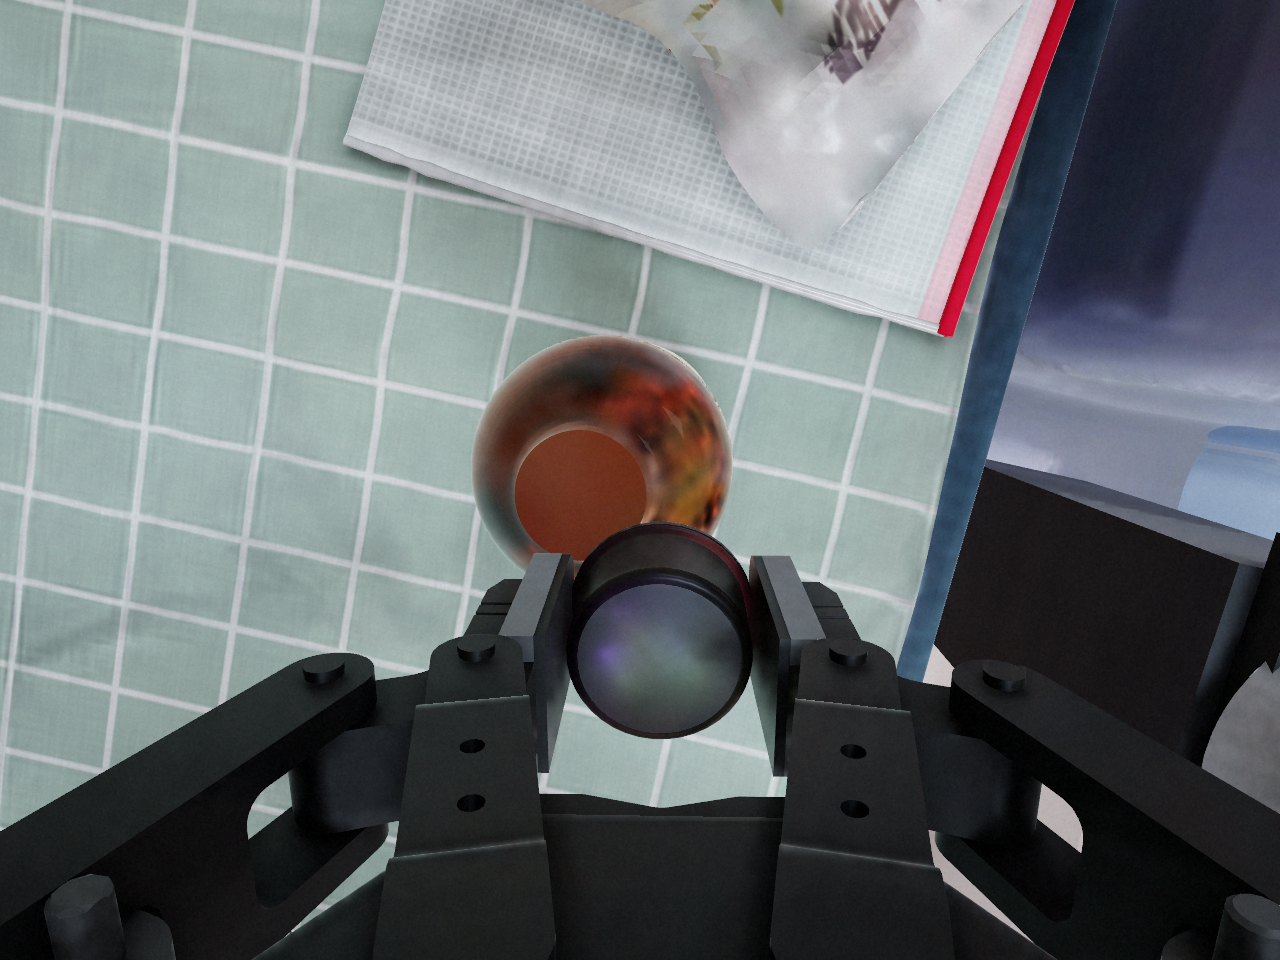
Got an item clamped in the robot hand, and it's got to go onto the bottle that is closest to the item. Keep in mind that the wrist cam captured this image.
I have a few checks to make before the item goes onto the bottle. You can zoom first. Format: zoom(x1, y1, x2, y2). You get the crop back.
zoom(380, 280, 950, 850)
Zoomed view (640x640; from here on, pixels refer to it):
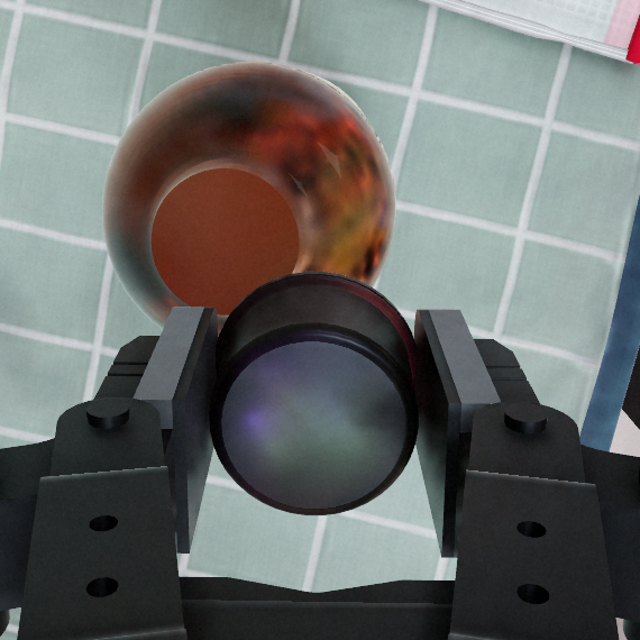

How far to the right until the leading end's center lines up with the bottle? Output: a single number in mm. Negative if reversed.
-16.5

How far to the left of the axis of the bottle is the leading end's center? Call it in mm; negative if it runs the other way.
-16.5

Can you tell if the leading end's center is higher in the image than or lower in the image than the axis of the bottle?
Lower

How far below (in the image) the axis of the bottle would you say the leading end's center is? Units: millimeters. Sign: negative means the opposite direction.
18.4

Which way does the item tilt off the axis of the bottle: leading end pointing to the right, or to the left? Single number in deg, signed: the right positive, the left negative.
-1

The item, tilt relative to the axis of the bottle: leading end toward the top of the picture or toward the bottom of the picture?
Up

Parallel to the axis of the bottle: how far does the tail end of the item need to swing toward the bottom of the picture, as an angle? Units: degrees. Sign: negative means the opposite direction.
-7

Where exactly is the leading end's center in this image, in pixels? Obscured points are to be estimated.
[315, 368]

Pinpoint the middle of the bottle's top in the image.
[224, 242]

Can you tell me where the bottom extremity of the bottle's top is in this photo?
[225, 316]

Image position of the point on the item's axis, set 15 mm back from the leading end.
[313, 408]

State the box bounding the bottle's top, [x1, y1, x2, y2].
[150, 168, 299, 315]

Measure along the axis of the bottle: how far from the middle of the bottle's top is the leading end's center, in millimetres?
Can't tell exactly when looking along the axis: about 2 to 20 mm. A look from the side would help.

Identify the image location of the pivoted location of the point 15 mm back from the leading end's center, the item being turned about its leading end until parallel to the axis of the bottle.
[312, 397]

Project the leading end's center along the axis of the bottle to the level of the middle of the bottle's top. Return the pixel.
[318, 345]
